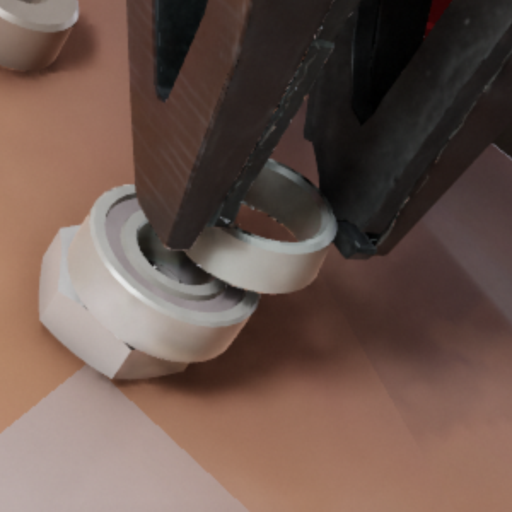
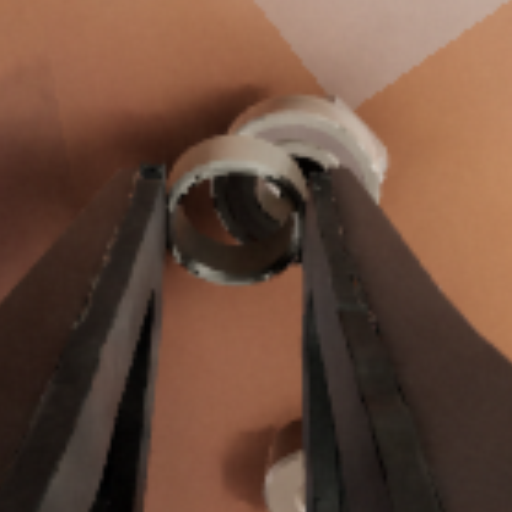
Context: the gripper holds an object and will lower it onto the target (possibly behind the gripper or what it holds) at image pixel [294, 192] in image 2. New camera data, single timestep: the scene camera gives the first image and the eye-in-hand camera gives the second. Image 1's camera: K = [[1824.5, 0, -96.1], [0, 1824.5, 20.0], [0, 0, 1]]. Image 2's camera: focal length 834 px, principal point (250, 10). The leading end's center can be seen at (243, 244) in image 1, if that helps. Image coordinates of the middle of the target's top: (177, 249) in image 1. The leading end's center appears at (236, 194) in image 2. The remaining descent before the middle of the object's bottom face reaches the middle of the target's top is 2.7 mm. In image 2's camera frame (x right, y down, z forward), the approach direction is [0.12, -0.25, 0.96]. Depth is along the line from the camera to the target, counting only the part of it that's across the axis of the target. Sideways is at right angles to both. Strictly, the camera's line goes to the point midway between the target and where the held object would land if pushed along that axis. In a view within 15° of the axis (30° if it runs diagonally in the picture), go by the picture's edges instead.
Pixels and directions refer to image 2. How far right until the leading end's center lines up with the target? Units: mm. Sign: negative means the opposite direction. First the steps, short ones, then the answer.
Leading end at (236, 194), target at (294, 192)
Gap along the axis ≈ 2.7 mm
Pushed straight on, it lands at (239, 184)
Its miss has a component of 55.3 px left
Scale that way ≈ 7.89 px/mm
Offset = 55.3 / 7.89 = 7.0 mm
Answer: +7.0
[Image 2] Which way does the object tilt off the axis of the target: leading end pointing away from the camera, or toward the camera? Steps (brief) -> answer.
Leading end at (236, 194)
10 mm back along its center line: (233, 243)
If it were straight, that would be at (224, 235)
The difference has a component of 6.5 px away from the camera
At about 7.85 px/mm, that's 6.5 / 7.85 = 0.8 mm
Its back end leans asin(0.8 / 10) = 5° that way, so its leading end points toward the camera
Answer: toward
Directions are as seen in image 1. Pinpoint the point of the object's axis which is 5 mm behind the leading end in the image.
(257, 211)
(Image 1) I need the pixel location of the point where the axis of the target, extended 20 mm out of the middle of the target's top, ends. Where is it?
(257, 124)
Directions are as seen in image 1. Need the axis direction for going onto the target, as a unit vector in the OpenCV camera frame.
[-0.34, 0.75, 0.57]
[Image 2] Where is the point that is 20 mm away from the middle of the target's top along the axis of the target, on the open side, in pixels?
(281, 279)
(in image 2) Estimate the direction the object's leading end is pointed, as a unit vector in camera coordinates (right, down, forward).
[0.02, -0.35, 0.94]
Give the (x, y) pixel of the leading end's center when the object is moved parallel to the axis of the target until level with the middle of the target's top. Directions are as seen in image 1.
(232, 260)
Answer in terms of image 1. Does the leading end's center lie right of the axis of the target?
yes
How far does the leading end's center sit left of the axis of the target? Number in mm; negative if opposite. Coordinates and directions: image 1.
-5.8
